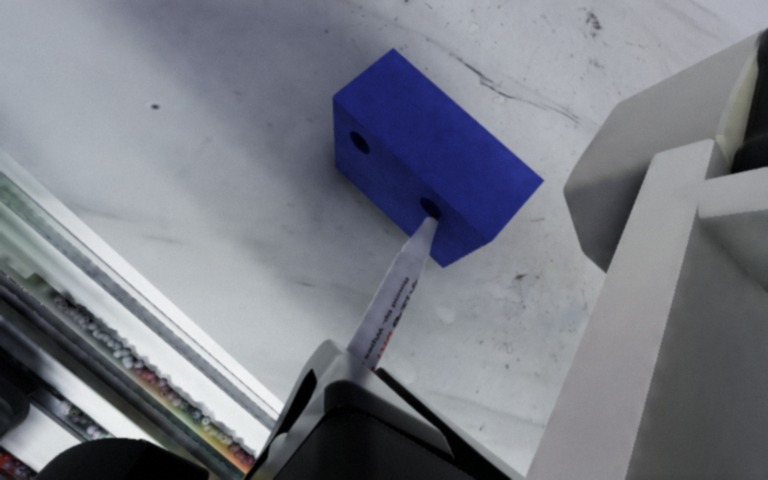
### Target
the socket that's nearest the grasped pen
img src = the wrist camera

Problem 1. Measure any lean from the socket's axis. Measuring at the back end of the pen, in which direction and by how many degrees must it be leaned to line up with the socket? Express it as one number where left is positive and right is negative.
+14°
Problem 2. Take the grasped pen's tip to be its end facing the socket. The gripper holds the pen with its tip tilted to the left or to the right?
The tip is tilted to the left.
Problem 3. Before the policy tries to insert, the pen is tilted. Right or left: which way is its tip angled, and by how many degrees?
Left, 14 degrees
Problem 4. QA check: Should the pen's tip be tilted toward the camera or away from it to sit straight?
The tip should be tilted 9° toward the camera.
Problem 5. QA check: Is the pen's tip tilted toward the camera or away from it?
The tip is tilted 9° away from the camera.
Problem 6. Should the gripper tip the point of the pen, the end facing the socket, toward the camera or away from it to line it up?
Toward the camera
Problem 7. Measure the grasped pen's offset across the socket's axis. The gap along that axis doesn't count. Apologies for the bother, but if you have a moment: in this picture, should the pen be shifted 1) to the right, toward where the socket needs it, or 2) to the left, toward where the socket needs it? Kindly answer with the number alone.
2
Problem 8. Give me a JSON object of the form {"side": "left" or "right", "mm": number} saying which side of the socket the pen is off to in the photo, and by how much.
{"side": "right", "mm": 3.3}
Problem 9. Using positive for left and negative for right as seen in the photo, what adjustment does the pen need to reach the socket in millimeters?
+3.3 mm
